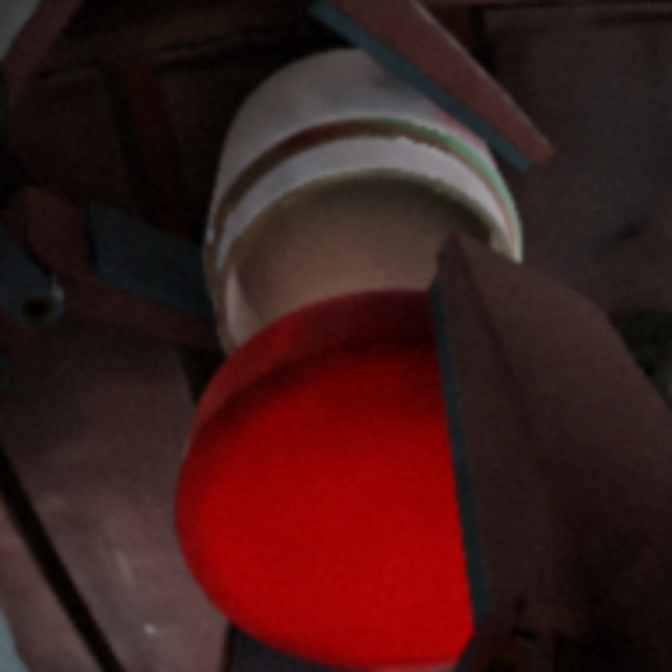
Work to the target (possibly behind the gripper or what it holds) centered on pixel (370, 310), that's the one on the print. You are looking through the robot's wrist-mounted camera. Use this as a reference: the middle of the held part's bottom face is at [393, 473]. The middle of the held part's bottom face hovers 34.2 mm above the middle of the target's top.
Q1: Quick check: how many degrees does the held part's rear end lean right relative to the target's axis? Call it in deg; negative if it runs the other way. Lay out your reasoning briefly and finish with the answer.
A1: Leading end at [393, 473]
10 mm back along its center line: [396, 521]
If it were straight, that would be at [400, 527]
The difference has a component of 3.4 px left
At about 7.86 px/mm, that's 3.4 / 7.86 = 0.4 mm
Its rear end leans asin(0.4 / 10) = 2° that way, so its leading end points right
Answer: -2
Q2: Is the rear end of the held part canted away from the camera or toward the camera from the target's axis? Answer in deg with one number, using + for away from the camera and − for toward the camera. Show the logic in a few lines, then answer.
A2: Leading end at [393, 473]
10 mm back along its center line: [396, 521]
If it were straight, that would be at [400, 527]
The difference has a component of 5.7 px toward the camera
At about 5.3 px/mm, that's 5.7 / 5.3 = 1.1 mm
Its rear end leans asin(1.1 / 10) = 6° that way, so its leading end points away from the camera
Answer: -6
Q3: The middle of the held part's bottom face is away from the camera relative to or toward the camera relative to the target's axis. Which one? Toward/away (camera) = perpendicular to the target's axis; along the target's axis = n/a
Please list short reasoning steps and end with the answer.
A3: Leading end at [393, 473], target at [370, 310]
Gap along the axis ≈ 34.2 mm
Pushed straight on, it lands at [373, 331]
Its miss has a component of 22.1 px away from the camera
Scale that way ≈ 5.02 px/mm
Offset = 22.1 / 5.02 = 4.4 mm
Answer: away
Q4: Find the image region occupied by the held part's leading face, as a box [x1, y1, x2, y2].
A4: [187, 287, 595, 613]
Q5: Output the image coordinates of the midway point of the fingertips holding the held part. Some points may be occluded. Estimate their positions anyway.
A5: [390, 465]
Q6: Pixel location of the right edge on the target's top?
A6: [523, 290]
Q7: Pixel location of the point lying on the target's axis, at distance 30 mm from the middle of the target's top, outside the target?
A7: [386, 429]
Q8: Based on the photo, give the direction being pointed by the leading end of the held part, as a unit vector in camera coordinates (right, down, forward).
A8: [-0.07, -0.56, 0.83]
